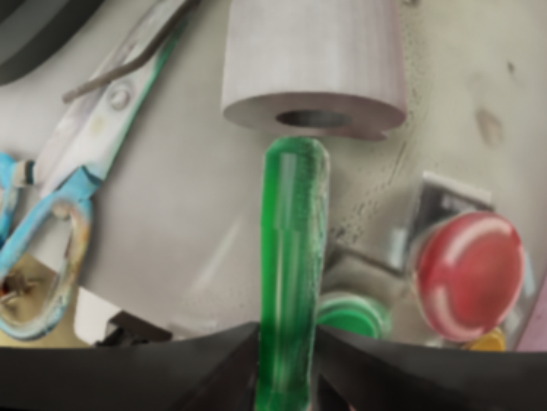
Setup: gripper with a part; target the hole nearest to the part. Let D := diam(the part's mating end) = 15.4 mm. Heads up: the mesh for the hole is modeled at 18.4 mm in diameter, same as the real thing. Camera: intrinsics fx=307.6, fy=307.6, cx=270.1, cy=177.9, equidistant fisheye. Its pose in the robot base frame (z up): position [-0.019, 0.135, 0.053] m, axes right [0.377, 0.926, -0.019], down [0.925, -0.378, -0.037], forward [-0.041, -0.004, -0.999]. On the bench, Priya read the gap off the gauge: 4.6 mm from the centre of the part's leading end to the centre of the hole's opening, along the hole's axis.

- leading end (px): (297, 138)
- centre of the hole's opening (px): (314, 120)
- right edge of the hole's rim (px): (353, 121)
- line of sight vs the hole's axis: 77°
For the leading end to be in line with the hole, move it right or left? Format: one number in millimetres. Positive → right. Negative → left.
+3.8
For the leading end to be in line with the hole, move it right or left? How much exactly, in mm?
right, 3.8 mm
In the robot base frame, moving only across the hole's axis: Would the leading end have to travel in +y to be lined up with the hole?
yes
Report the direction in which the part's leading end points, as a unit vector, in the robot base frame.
[-0.91, 0.42, 0.00]
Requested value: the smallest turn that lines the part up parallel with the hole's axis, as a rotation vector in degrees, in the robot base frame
[0, 0, 0]
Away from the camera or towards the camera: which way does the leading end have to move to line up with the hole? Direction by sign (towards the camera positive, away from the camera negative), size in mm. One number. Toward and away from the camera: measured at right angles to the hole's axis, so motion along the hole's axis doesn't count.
-1.0
